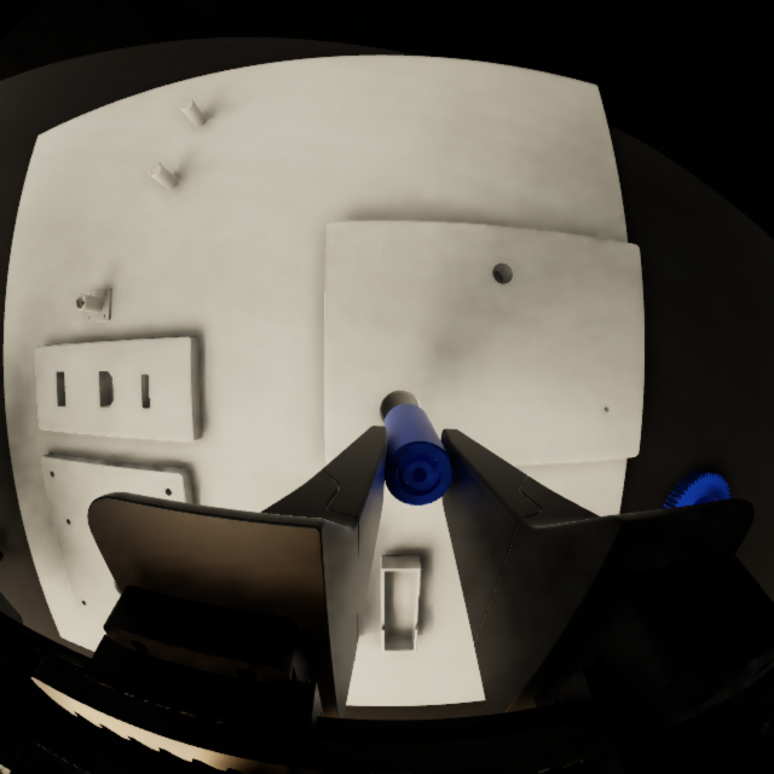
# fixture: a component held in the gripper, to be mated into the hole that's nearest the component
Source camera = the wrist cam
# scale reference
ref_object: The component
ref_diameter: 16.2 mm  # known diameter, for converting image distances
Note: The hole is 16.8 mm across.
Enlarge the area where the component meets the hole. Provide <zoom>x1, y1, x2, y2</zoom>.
<zoom>330, 380, 460, 510</zoom>
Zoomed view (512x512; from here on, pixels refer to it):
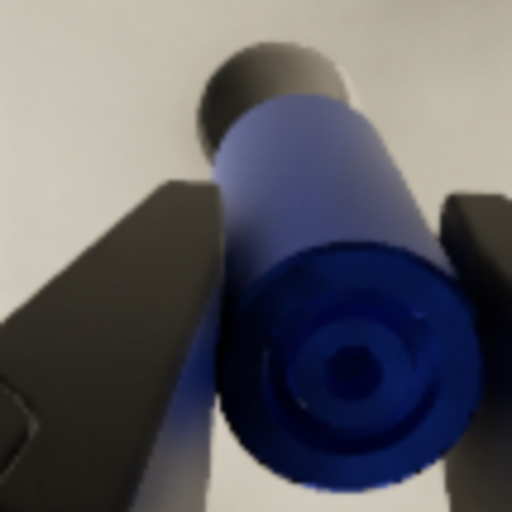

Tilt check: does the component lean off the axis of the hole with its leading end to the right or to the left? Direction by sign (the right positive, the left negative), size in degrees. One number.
0
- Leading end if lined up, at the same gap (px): (289,154)
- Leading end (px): (302,181)
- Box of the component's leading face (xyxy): [211, 93, 392, 266]

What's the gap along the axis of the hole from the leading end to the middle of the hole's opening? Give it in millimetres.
Unclear when looking along the axis: probably 17 to 34 mm. A side view would settle it.

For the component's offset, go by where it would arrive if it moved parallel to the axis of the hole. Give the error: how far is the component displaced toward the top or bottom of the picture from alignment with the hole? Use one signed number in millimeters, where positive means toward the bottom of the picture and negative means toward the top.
+2.4 mm

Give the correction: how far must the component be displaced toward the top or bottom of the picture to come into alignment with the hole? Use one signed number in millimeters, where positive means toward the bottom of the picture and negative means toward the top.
-2.4 mm
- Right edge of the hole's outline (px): (360,121)
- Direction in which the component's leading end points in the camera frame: [-0.01, -0.14, 0.99]

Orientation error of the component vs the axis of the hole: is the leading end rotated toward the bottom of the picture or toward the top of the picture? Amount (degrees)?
Up, 4 degrees

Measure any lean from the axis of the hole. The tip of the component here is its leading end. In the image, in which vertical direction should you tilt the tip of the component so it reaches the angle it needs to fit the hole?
Down
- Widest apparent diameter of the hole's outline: 162 px
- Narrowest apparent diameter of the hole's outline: 157 px
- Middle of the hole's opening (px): (279,121)
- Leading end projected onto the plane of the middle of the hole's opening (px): (289,143)
